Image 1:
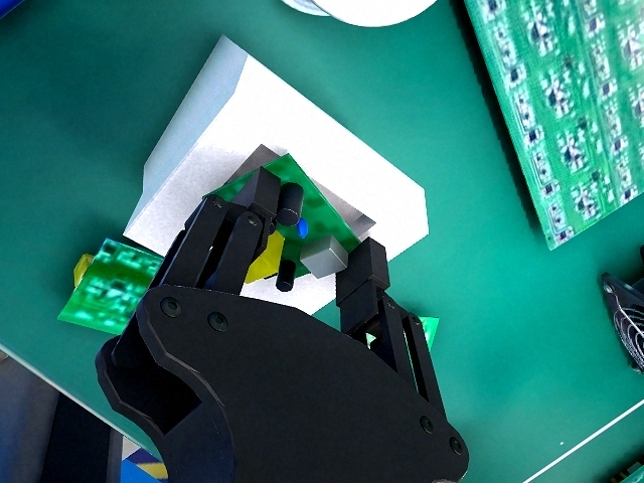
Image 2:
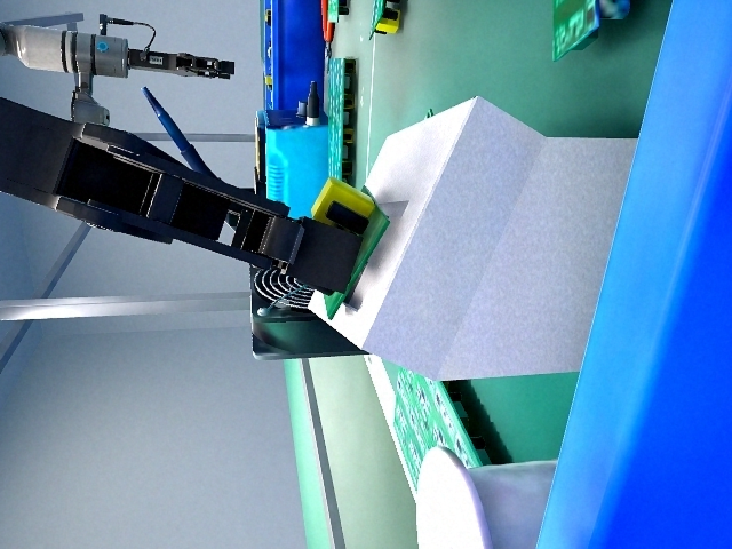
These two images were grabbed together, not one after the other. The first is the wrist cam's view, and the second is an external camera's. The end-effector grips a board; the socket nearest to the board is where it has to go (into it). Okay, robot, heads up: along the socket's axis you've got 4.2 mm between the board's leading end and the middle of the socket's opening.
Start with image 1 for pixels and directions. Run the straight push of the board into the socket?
Not yet. Roll the board 17 degrees counterclockwise, as seen from its back end. Then slide it straight in.
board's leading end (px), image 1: [287, 223]
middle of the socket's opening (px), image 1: [288, 216]
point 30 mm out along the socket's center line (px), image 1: [277, 281]
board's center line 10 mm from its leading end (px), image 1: [283, 244]
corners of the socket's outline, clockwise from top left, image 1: [261, 143], [377, 222], [310, 274], [200, 209]
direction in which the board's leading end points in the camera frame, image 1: [0.09, -0.71, 0.70]
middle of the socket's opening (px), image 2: [361, 252]
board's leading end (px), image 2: [350, 247]
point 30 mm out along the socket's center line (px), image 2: [282, 213]
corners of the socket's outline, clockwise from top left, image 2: [365, 204], [409, 200], [357, 312], [323, 293]
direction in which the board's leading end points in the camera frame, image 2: [0.85, 0.43, 0.30]
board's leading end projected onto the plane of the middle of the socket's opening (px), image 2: [361, 253]
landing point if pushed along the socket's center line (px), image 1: [288, 215]
